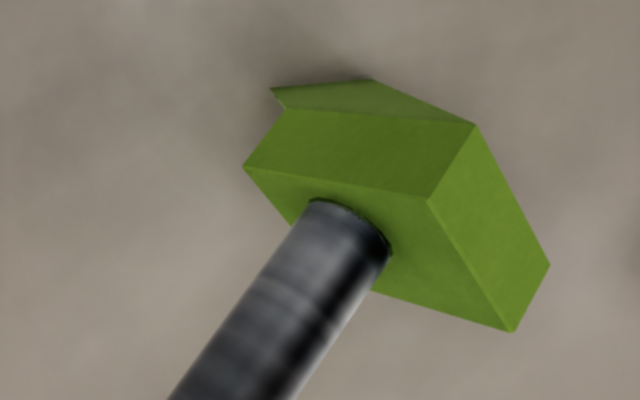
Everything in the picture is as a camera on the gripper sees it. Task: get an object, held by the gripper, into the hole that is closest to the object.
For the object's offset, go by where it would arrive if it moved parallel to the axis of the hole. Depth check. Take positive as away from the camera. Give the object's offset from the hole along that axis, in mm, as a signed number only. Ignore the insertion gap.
-3.4
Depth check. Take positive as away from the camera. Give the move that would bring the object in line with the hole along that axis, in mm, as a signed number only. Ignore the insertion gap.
+3.4
